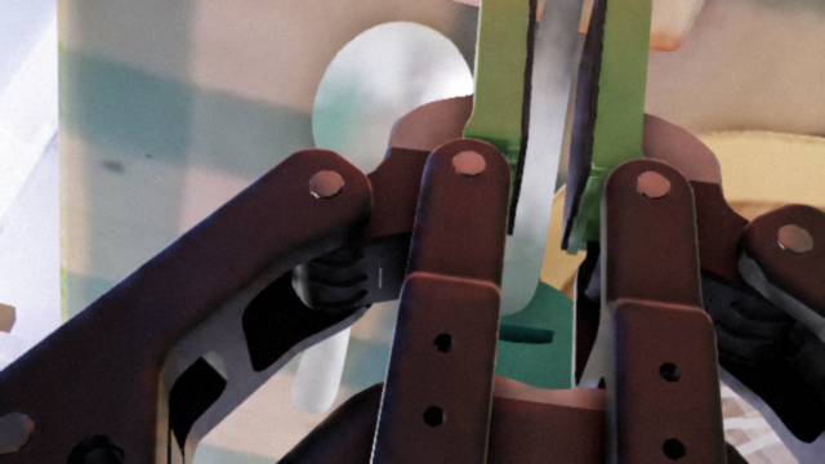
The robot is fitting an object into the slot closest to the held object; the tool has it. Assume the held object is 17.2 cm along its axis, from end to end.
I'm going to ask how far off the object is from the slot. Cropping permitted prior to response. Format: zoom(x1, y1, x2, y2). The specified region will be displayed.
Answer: zoom(330, 130, 610, 410)
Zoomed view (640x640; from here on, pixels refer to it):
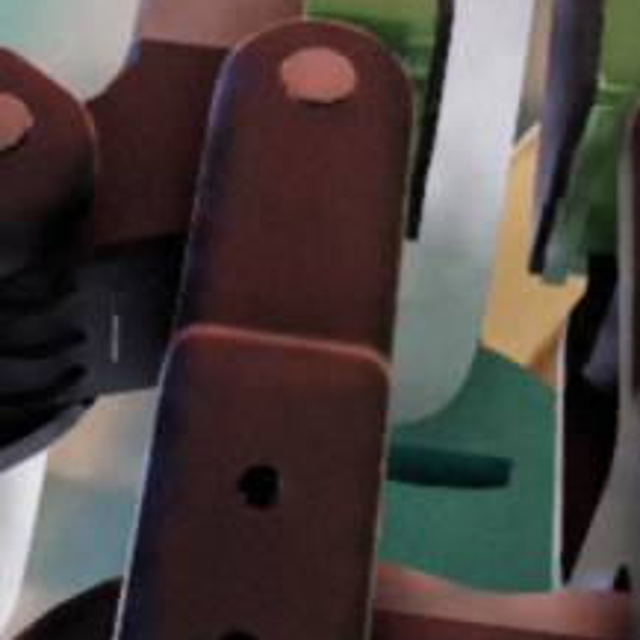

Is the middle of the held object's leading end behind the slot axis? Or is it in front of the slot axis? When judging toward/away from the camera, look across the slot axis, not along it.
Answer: Behind

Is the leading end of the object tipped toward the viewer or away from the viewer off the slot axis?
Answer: Away

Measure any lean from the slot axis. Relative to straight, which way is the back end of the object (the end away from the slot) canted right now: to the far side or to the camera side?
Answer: Camera side

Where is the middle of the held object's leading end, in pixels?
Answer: (382, 419)

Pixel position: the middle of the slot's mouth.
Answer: (421, 466)

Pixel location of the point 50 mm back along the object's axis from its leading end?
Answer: (449, 97)

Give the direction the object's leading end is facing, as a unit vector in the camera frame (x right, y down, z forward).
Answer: [-0.05, 0.63, 0.77]

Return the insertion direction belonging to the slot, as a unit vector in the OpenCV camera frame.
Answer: [-0.06, 0.69, 0.72]

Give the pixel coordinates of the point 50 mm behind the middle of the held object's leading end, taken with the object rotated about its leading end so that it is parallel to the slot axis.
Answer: (455, 66)

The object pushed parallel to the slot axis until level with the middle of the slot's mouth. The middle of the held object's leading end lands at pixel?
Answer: (381, 426)
